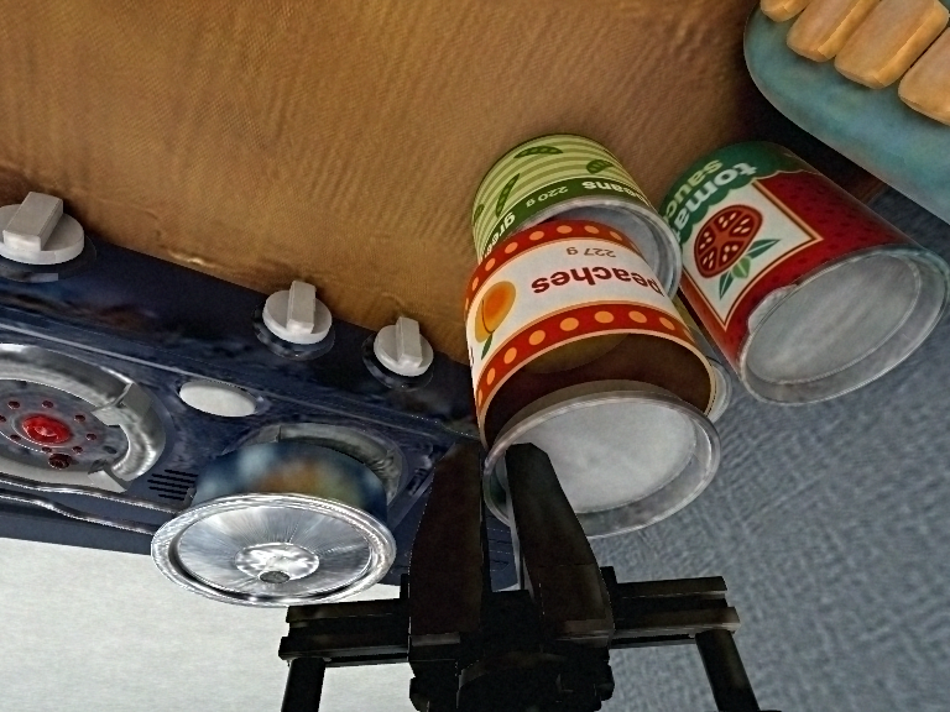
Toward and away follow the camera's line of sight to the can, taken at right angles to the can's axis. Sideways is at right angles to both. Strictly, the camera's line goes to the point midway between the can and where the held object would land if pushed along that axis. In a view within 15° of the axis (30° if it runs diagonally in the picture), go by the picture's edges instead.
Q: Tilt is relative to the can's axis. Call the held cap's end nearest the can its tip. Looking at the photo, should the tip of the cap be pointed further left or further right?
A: It should be pointed further left.
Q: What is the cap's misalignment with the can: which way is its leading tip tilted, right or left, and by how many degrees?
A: Right, 1.5 degrees
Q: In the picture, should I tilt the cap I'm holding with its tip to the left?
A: Yes
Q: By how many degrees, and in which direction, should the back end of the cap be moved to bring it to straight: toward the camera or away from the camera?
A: 1.8°, away from the camera
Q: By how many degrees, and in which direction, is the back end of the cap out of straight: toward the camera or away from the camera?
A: 1.8°, toward the camera
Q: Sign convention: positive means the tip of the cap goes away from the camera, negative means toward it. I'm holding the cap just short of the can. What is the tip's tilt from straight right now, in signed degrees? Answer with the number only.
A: 1.8
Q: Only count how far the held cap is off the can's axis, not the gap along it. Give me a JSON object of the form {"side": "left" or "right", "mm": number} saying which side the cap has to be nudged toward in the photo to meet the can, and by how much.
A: {"side": "right", "mm": 4.1}
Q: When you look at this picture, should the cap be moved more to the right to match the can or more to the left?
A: right
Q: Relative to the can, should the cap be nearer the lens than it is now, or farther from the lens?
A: Nearer
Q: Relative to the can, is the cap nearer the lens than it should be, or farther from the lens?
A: Farther
